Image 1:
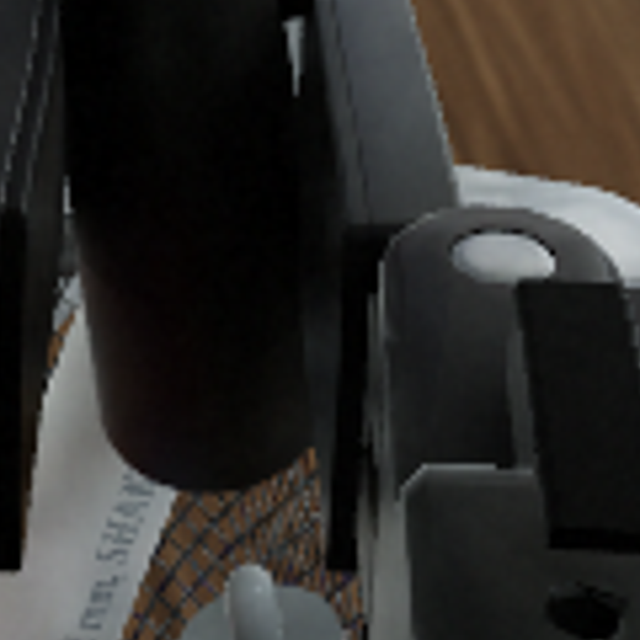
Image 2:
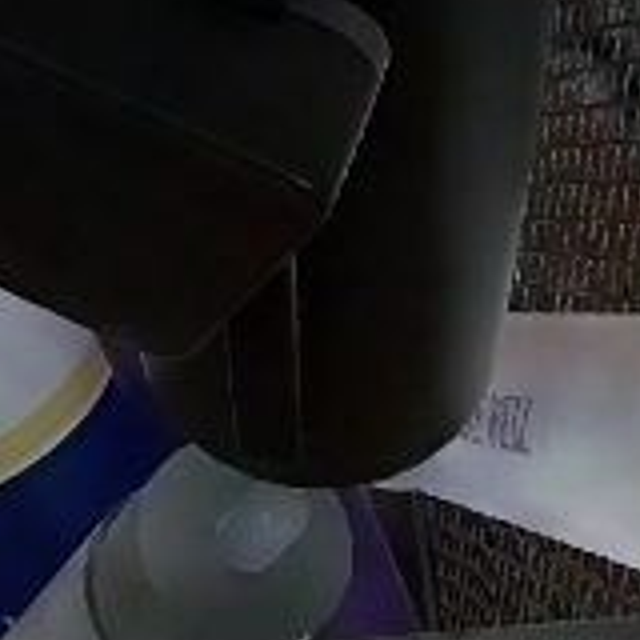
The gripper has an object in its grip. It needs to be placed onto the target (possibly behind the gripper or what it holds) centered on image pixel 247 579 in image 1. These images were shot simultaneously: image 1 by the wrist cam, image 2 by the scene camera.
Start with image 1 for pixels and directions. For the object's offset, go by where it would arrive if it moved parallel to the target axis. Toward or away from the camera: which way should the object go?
Toward the camera
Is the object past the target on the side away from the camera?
Yes
